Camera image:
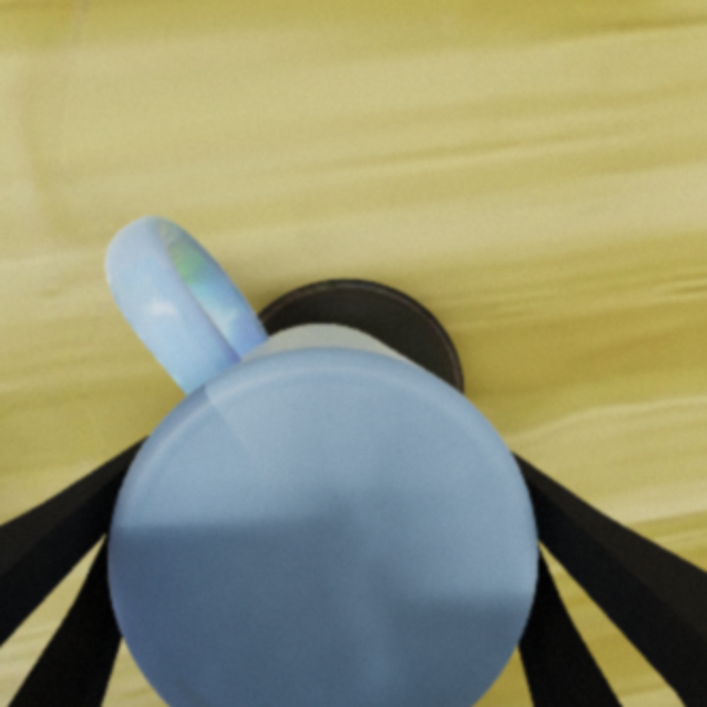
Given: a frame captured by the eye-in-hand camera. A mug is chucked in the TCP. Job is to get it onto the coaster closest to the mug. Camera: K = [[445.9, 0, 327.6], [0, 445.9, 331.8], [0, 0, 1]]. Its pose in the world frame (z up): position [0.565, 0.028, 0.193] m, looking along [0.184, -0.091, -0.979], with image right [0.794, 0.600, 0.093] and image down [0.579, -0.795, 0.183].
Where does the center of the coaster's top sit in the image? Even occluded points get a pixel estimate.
[345, 403]
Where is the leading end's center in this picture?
[320, 428]
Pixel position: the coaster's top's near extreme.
[311, 283]
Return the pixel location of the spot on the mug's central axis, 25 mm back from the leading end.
[321, 449]
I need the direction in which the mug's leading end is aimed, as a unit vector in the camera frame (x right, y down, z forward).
[-0.03, -0.06, 1.00]
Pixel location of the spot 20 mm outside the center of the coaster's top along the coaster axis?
[351, 420]
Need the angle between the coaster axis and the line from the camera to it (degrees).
21
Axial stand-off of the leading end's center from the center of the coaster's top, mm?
Can't tell exactly at this size: about 16 to 37 mm. A closer look would settle it.
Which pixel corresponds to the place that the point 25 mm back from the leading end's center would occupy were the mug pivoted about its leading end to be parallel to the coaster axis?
[326, 458]
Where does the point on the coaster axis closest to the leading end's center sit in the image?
[354, 426]
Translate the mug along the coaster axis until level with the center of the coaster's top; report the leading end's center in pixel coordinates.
[316, 405]
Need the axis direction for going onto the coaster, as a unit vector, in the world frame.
[0.00, 0.00, -1.00]
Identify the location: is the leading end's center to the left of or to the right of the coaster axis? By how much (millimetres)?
12.5 mm left
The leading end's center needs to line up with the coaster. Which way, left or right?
right
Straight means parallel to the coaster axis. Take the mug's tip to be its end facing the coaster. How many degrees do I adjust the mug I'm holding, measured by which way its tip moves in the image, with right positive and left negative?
-2°
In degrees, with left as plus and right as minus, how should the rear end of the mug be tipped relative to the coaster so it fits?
-2°
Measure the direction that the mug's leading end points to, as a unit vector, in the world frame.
[0.13, -0.06, -0.99]
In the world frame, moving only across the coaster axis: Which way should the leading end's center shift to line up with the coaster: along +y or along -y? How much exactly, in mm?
8.0 mm +y
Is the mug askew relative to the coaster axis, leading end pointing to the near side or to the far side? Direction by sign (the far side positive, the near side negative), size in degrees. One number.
8
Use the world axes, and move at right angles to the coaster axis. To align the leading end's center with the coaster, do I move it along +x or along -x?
+x
